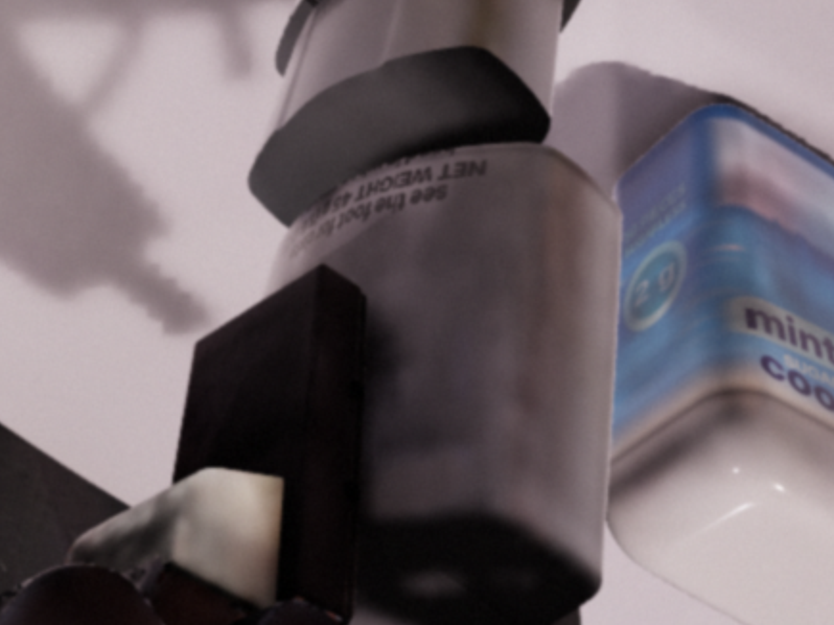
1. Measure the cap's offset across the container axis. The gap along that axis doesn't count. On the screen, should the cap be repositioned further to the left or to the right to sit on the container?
It should be repositioned further to the left.
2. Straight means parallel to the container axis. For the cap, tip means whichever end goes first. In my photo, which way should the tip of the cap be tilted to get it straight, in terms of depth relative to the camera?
Away from the camera
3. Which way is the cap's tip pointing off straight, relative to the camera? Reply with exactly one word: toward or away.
toward
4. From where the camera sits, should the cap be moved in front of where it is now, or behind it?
in front
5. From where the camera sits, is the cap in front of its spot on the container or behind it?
behind
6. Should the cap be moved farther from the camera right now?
No
